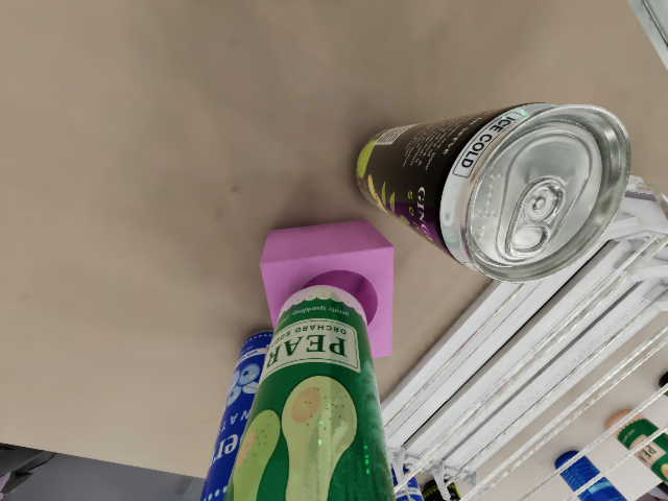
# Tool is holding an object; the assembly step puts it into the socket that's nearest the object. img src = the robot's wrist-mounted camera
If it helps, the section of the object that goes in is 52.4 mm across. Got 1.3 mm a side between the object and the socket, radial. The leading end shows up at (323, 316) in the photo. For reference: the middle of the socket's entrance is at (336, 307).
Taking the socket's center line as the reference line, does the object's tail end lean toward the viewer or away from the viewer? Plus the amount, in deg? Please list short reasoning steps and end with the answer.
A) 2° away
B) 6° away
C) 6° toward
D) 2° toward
Leading end at (323, 316)
50 mm back along its center line: (318, 390)
If it were straight, that would be at (335, 384)
The difference has a component of 2.3 px away from the viewer
At about 1.61 px/mm, that's 2.3 / 1.61 = 1.4 mm
Its tail end leans asin(1.4 / 50) = 2° that way, so its leading end points toward the viewer
Final answer: A
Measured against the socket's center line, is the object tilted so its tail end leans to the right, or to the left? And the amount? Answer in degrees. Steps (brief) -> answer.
Leading end at (323, 316)
50 mm back along its center line: (318, 390)
If it were straight, that would be at (335, 384)
The difference has a component of 17.7 px to the left
At about 2.27 px/mm, that's 17.7 / 2.27 = 7.8 mm
Its tail end leans asin(7.8 / 50) = 9° that way, so its leading end points to the right
Final answer: 9° left
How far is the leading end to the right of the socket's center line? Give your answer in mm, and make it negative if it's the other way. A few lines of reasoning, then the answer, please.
Leading end at (323, 316), socket at (336, 307)
Gap along the axis ≈ 6.7 mm
Pushed straight in, it lands at (321, 309)
Its miss has a component of 15.1 px to the left
Scale that way ≈ 1.54 px/mm
Offset = 15.1 / 1.54 = 9.8 mm
Final answer: -9.8
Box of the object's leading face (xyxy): [285, 284, 360, 344]
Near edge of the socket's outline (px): (329, 271)
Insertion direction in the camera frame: [-0.15, -0.37, 0.92]
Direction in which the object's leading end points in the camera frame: [0.00, -0.43, 0.90]
